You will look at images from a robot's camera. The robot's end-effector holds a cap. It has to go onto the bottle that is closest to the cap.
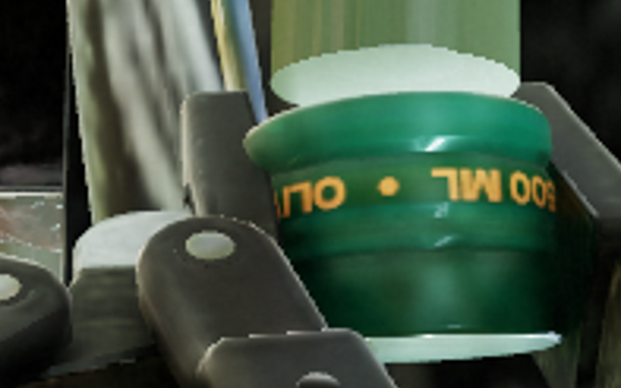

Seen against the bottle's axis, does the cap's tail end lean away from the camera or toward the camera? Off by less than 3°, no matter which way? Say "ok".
ok
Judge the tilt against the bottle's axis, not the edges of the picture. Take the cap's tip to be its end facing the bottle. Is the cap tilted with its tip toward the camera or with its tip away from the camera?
It's tilted 2° with its tip toward the camera.
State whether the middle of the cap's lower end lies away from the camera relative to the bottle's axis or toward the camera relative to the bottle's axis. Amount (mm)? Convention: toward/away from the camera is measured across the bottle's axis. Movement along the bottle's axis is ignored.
away, 0.3 mm
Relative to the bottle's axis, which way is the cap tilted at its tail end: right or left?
right
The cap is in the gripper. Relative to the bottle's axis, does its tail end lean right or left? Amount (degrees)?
right, 4°
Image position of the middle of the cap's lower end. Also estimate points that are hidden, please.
(391, 127)
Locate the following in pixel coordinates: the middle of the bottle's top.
(392, 85)
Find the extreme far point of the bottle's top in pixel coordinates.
(392, 117)
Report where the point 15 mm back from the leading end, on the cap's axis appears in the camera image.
(401, 270)
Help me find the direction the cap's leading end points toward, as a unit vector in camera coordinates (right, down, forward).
[-0.02, -0.98, 0.20]
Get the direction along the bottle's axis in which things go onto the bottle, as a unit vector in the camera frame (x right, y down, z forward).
[0.06, -0.98, 0.21]
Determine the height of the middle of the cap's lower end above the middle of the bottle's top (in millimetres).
4.4 mm
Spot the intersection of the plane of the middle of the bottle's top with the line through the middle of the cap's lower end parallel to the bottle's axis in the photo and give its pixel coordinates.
(392, 86)
